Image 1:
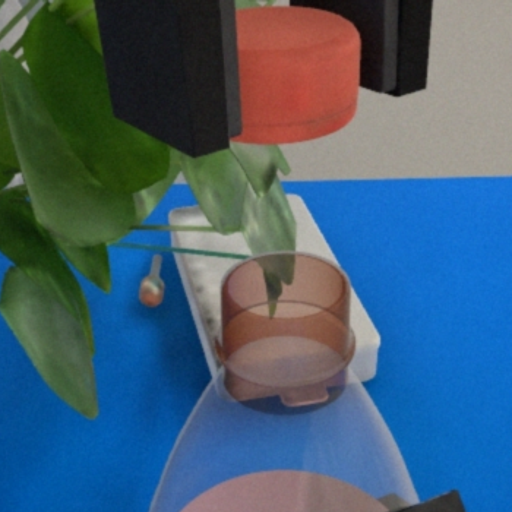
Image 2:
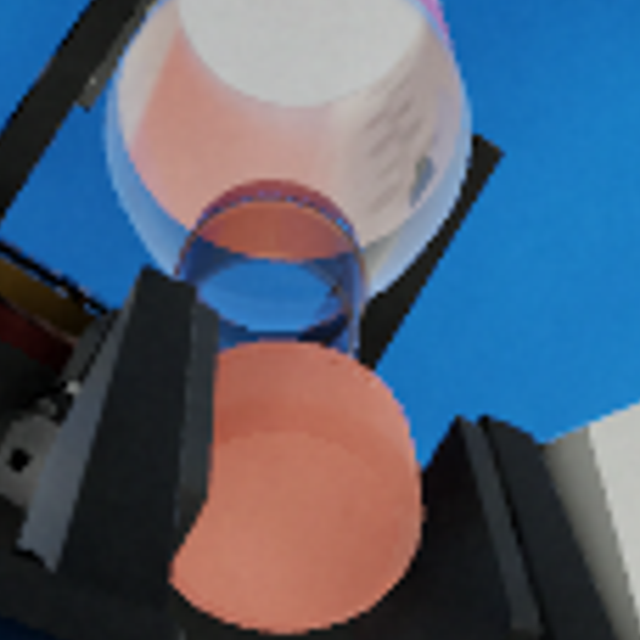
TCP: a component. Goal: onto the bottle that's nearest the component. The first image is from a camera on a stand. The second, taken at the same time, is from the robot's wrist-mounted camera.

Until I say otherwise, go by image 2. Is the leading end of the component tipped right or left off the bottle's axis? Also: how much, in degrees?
1.5° left

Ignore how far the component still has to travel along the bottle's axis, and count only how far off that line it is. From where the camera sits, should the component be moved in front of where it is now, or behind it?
behind

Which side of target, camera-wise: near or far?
Near.

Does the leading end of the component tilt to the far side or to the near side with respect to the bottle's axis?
Far side
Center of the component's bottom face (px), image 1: (272, 112)
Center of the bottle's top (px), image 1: (285, 284)
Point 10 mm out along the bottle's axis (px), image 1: (285, 239)
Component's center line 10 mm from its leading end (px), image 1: (271, 56)
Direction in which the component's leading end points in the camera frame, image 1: [0.05, 0.82, 0.57]
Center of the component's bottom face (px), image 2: (282, 449)
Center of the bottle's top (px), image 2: (266, 333)
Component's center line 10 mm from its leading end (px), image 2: (281, 502)
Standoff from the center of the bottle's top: 33.1 mm
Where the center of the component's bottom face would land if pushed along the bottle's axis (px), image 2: (291, 304)
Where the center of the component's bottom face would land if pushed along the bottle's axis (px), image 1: (272, 269)

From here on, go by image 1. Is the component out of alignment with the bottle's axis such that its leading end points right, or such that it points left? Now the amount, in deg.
0.9° right

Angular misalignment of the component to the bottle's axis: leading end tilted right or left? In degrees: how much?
0.9° right
